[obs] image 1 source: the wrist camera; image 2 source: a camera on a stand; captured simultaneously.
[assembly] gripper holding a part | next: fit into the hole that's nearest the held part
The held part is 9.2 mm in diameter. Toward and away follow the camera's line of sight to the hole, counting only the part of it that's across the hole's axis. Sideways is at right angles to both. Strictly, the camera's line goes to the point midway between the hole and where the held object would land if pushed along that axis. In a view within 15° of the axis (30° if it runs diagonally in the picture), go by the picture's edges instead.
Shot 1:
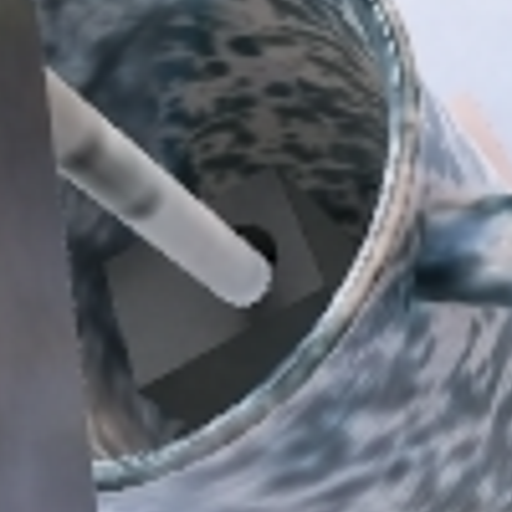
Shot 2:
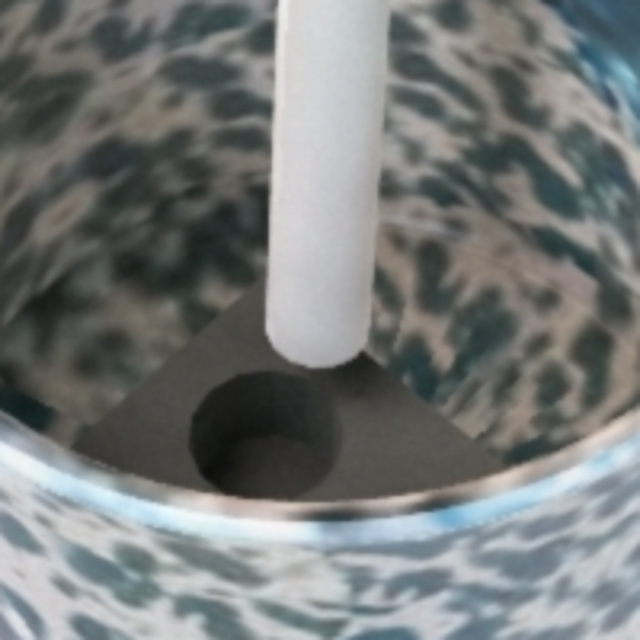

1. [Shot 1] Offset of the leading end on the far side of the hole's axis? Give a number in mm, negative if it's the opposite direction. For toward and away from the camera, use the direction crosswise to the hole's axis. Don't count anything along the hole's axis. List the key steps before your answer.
Shot 1: leading end at [248, 282], hole at [241, 260]
Shot 2: leading end at [317, 340], hole at [265, 436]
Let g be the gap along the axis, d the offset away from shot 1's camera, and s the offset downward in shot 1
s ≈ 2.0 mm
In shot 1 it looks -3.2 mm out along the axis: 0.61 g + 0.79 d - 0.01 s = -3.2
In shot 2 it looks 8.3 mm out along the axis: 0.51 g - 0.79 d - 0.34 s = 8.3
Solving: g = 5.2 mm, d = -8.0 mm
Answer: -8.0
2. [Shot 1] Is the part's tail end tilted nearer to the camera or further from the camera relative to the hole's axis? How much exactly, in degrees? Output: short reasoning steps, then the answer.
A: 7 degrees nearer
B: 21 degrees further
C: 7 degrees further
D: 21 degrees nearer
Leading end at [248, 282]
50 mm back along its center line: [102, 162]
If it were straight, that would be at [81, 139]
The difference has a component of 29.5 px nearer to the camera
At about 5.13 px/mm, that's 29.5 / 5.13 = 5.8 mm
Its tail end leans asin(5.8 / 50) = 7° that way, so its leading end points further from the camera
Answer: A
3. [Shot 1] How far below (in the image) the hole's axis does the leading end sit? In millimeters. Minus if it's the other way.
2.0
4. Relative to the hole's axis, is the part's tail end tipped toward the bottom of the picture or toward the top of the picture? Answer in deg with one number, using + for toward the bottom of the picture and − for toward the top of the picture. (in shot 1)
0
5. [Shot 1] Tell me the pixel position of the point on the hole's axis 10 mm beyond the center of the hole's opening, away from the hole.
[212, 236]
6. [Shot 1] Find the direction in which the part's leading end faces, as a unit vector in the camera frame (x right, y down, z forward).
[0.50, 0.43, 0.75]
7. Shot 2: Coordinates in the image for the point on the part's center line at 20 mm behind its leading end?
[324, 197]
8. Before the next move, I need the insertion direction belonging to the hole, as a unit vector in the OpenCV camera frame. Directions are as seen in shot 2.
[-0.06, 0.48, 0.87]
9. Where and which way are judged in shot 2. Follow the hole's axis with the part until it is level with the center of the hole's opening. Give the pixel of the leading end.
[318, 369]
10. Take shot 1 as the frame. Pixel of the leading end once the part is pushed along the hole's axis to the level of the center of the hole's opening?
[262, 294]
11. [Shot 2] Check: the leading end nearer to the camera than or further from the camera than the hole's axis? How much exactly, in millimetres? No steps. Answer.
6.6 mm further
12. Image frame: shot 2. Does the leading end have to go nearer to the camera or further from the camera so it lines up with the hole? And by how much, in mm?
6.6 mm nearer
